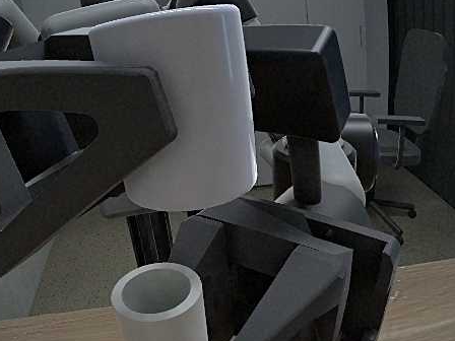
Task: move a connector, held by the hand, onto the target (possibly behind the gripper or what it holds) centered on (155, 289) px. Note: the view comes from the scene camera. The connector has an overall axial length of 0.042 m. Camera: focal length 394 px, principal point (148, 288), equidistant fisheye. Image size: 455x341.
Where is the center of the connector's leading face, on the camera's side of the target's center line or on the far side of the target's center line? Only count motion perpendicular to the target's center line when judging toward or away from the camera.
far side
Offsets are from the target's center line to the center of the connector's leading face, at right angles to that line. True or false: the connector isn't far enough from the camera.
False
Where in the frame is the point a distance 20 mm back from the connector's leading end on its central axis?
(179, 105)
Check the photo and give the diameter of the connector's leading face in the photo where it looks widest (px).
131
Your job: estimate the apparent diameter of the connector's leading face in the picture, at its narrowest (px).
52
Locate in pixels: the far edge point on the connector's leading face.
(184, 160)
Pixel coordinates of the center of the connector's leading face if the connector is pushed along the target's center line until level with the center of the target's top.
(202, 270)
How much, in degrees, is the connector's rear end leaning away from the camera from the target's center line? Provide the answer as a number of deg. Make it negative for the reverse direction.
1
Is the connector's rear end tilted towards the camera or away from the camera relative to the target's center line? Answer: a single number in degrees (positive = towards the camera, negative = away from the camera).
-1
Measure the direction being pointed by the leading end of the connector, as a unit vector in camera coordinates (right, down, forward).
[0.19, 0.78, 0.60]
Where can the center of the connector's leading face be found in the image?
(191, 182)
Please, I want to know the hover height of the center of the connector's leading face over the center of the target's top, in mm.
28
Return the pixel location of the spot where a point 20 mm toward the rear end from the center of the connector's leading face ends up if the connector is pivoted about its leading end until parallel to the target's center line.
(180, 105)
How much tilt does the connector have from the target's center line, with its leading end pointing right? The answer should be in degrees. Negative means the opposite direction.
1
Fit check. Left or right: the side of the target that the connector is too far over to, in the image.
Right
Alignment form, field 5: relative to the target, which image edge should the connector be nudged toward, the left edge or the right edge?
Left edge
